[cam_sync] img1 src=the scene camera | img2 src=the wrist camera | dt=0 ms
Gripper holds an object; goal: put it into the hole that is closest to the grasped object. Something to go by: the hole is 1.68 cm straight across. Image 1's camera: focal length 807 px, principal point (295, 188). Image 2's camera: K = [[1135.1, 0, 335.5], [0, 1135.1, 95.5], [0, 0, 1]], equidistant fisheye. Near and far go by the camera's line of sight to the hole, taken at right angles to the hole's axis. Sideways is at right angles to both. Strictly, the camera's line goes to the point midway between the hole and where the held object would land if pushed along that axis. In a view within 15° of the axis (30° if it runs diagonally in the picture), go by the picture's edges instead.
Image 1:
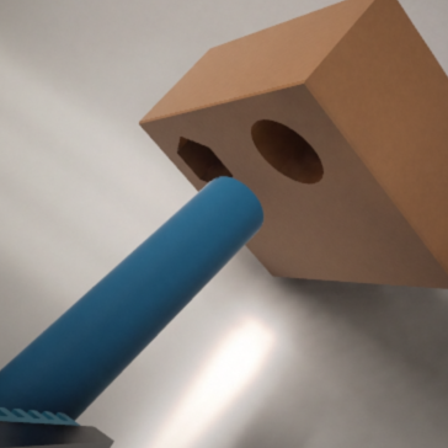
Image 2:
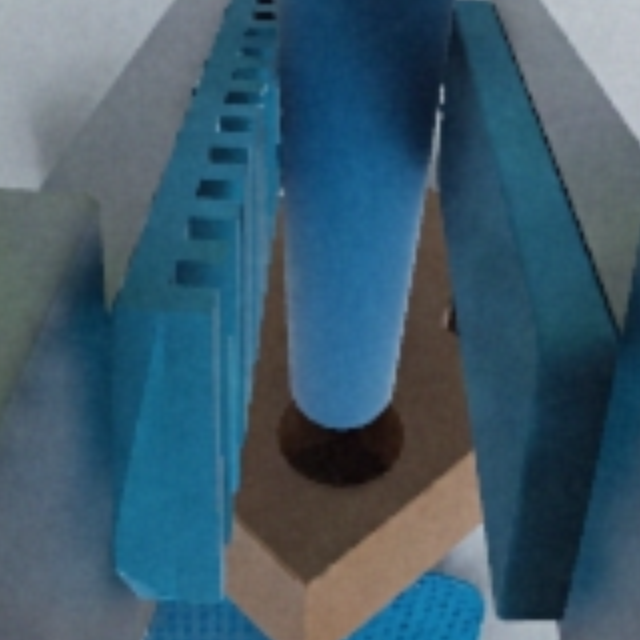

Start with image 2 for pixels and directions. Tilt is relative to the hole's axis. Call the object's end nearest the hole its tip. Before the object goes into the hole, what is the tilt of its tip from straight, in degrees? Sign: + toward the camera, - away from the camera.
-15°
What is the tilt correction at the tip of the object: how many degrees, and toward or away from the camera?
15° toward the camera
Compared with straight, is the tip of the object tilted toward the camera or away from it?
The tip is tilted 15° away from the camera.
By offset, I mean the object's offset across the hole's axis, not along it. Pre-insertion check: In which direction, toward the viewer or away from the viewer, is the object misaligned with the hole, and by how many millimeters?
Toward the viewer, 4.1 mm
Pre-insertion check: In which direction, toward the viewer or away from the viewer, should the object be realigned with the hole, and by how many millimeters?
Away from the viewer, 4.1 mm
